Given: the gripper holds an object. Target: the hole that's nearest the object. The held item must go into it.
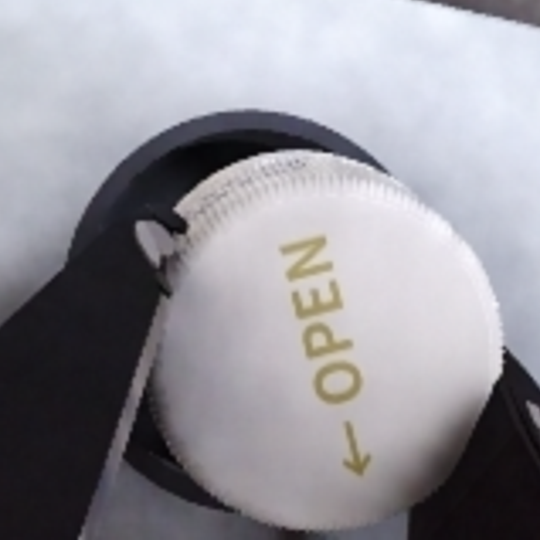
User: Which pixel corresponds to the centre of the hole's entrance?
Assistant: [257, 304]
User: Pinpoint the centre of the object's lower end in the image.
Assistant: [295, 307]
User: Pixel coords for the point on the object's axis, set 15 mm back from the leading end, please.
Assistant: [326, 358]
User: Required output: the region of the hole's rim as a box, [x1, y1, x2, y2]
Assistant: [81, 129, 424, 490]
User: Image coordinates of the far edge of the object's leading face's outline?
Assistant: [451, 321]
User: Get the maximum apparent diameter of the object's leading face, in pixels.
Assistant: 317 px
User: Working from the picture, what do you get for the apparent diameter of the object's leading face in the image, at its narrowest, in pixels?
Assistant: 309 px
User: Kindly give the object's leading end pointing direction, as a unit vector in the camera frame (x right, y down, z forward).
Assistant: [-0.04, -0.06, 1.00]
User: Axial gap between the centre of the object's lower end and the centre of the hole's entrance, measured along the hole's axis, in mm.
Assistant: Unclear from nearly end-on: about 0 to 7 mm. A look from the side would settle it.
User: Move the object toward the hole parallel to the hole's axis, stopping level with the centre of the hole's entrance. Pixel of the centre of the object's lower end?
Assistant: [280, 306]
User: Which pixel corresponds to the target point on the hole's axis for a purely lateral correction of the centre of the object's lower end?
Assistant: [271, 305]
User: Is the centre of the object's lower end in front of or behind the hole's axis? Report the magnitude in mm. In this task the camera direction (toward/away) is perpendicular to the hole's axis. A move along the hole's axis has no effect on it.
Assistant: Behind, 2 mm
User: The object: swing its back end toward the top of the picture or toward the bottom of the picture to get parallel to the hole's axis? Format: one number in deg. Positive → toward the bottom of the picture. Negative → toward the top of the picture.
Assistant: -15
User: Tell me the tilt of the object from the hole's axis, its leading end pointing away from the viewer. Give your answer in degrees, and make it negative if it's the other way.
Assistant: +6
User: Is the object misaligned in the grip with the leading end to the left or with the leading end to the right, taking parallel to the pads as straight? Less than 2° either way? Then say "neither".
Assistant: neither
